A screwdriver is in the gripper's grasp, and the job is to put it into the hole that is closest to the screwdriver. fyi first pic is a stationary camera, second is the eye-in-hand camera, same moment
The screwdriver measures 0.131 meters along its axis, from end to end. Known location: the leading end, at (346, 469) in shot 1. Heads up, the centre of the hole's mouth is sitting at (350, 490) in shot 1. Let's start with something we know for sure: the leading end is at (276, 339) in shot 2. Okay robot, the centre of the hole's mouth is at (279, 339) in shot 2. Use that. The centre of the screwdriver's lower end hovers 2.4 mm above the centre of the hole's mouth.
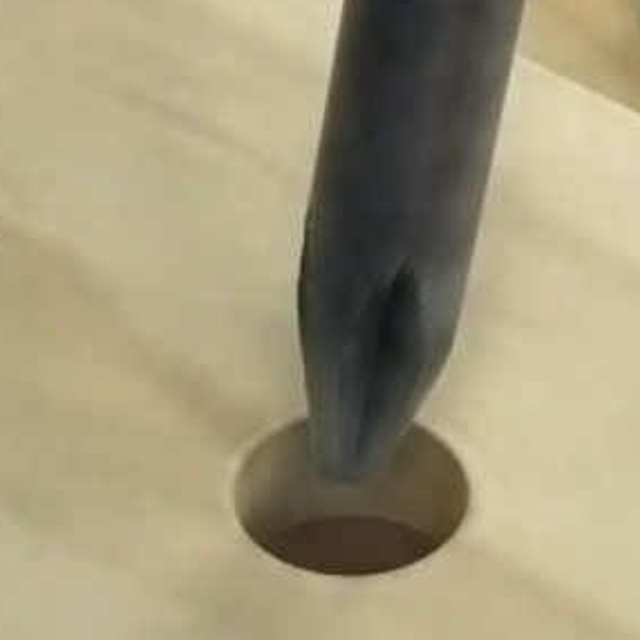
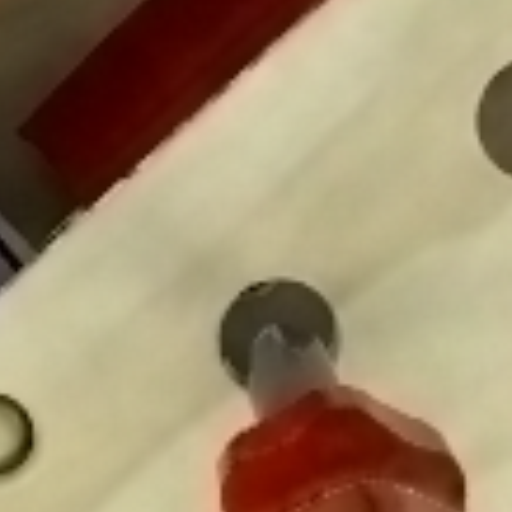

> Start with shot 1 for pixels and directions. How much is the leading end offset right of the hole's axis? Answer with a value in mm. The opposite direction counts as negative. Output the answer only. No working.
-0.3
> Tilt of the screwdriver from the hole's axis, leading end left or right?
Left
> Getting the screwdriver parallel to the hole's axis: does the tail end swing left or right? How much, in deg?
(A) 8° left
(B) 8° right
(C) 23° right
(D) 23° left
A
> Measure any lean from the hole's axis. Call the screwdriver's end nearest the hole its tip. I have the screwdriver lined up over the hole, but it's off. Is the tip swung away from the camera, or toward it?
Toward the camera.
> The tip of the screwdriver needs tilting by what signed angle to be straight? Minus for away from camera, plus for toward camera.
-5°
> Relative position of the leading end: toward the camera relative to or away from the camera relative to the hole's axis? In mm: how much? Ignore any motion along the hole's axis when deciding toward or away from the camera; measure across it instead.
Toward, 0.6 mm
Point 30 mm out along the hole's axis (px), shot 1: (350, 117)
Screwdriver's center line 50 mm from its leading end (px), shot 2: (329, 493)
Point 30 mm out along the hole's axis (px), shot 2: (294, 382)
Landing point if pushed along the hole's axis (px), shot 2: (275, 336)
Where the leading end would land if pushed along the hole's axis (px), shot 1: (346, 496)
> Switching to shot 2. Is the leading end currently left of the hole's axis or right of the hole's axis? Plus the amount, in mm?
Left, 0.5 mm
